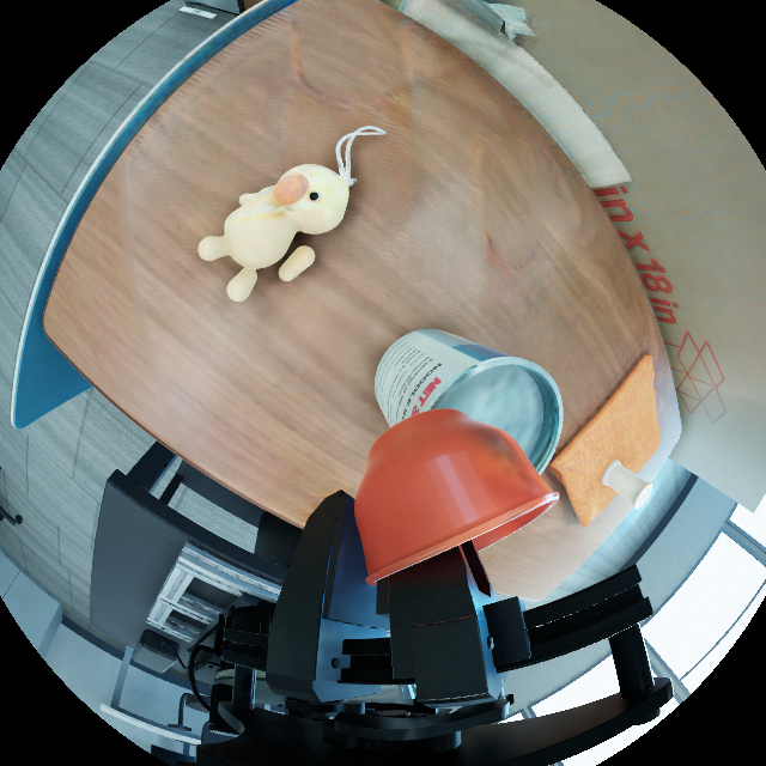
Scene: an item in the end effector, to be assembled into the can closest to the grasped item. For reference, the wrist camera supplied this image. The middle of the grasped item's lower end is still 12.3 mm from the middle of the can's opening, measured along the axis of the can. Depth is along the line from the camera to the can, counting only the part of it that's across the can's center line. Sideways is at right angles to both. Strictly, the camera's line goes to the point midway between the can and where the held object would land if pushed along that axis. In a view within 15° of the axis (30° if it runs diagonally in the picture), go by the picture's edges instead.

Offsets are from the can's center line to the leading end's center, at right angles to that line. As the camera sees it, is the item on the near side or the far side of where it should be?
the near side
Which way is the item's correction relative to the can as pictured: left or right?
Right
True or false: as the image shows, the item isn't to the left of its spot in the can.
False
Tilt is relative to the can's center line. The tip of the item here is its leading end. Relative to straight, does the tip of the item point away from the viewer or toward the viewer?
toward
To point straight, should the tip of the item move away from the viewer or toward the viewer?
away
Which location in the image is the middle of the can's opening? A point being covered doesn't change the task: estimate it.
(497, 445)
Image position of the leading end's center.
(417, 439)
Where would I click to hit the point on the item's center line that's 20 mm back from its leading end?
(448, 506)
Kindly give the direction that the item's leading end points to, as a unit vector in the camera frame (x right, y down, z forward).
[-0.31, -0.71, 0.64]
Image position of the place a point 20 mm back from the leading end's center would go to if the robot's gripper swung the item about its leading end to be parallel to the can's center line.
(445, 482)
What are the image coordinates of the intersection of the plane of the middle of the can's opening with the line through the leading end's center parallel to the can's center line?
(405, 420)
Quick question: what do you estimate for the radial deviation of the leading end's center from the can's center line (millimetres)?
37.6
